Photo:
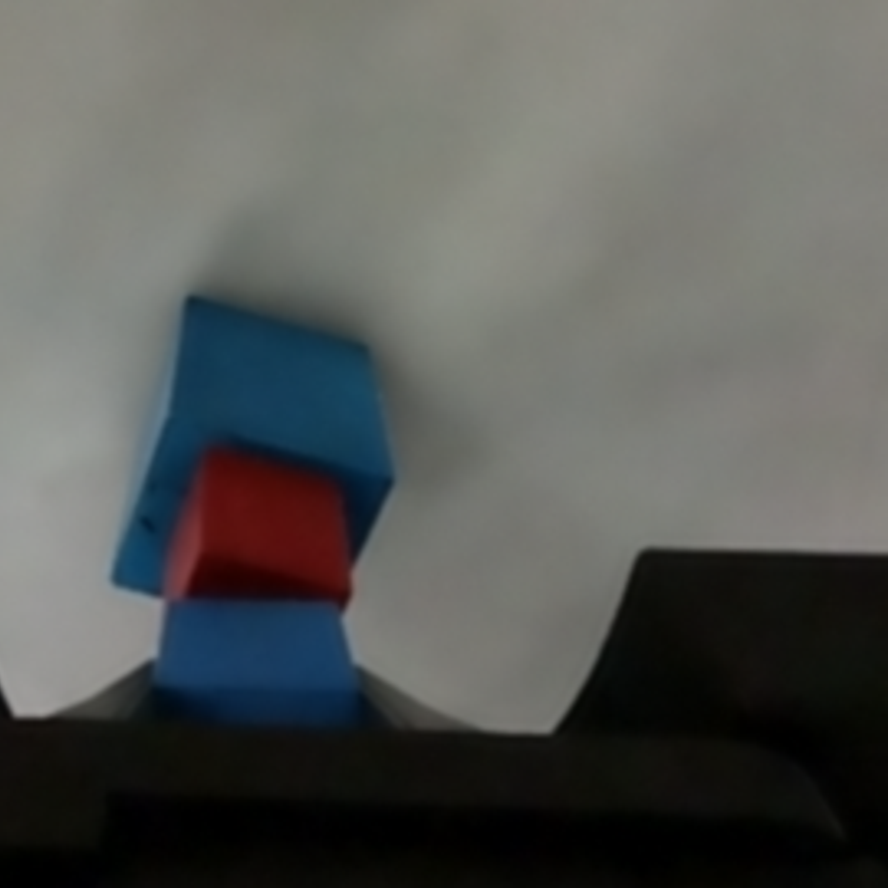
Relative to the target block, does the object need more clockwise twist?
Yes.

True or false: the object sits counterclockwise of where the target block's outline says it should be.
True.

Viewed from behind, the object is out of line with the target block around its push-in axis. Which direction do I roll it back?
Clockwise

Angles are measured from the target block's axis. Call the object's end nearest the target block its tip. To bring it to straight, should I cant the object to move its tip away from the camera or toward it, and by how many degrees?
Tip toward the camera, 25.1°

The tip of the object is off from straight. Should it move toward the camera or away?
toward
